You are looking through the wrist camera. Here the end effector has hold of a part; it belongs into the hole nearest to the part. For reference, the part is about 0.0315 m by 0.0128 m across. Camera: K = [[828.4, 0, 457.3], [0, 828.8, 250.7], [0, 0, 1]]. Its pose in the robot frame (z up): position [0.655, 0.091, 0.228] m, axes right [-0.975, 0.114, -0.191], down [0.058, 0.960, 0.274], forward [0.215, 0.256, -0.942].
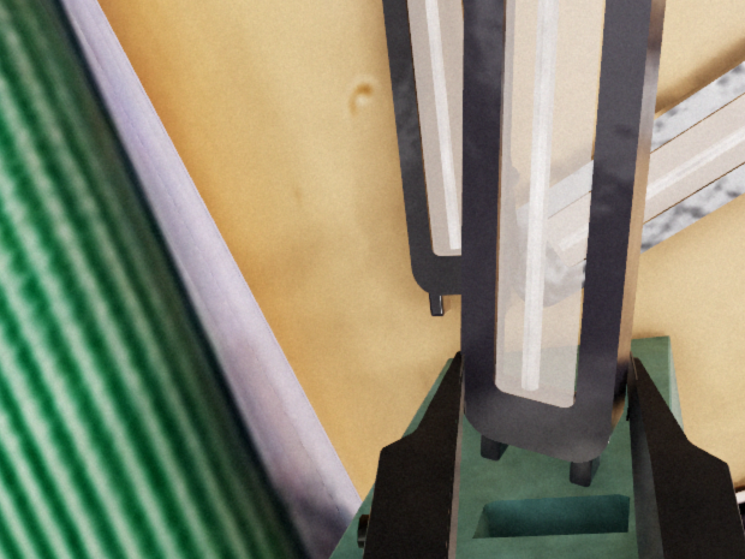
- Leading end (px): (539, 462)
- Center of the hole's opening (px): (552, 515)
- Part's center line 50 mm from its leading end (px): (551, 245)
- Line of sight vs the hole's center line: 58 degrees
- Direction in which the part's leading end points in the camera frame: [-0.01, 0.92, 0.40]
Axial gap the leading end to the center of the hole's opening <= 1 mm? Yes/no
No
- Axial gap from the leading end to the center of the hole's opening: 13.4 mm
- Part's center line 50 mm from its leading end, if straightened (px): (494, 237)
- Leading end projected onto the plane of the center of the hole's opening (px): (550, 517)
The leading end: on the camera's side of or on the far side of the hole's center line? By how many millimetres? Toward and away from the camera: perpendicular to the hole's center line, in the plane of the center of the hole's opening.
Camera's side, 0.3 mm
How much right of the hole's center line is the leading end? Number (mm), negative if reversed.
-0.5
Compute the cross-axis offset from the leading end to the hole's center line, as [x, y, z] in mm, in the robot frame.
[-0.4, 0.0, -0.4]
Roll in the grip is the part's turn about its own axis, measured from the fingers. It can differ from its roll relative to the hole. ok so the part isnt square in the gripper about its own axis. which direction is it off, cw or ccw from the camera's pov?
cw
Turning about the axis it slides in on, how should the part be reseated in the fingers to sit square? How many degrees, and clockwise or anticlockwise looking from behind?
21 degrees anticlockwise
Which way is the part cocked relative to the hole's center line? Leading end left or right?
Left
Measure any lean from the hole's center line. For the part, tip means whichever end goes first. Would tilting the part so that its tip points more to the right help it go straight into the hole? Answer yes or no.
yes
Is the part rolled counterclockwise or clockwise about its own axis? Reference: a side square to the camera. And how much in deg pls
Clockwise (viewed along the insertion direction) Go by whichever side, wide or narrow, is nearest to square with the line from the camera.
Clockwise, 18 degrees
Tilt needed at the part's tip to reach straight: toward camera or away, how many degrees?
Toward, 10°
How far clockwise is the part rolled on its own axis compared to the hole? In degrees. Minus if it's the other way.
12
